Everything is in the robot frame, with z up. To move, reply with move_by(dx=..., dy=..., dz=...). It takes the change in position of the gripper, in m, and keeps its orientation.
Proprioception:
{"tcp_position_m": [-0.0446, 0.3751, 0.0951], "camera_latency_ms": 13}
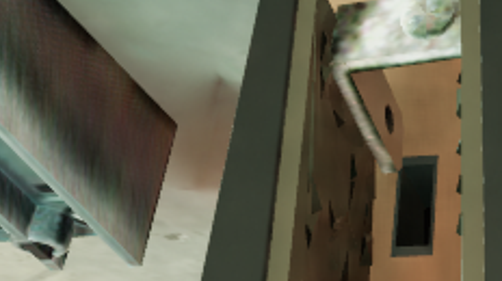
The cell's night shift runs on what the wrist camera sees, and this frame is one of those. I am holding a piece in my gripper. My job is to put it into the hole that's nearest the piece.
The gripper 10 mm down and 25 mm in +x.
move_by(dx=0.0250, dy=0.0000, dz=-0.0100)
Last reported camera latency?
13 ms
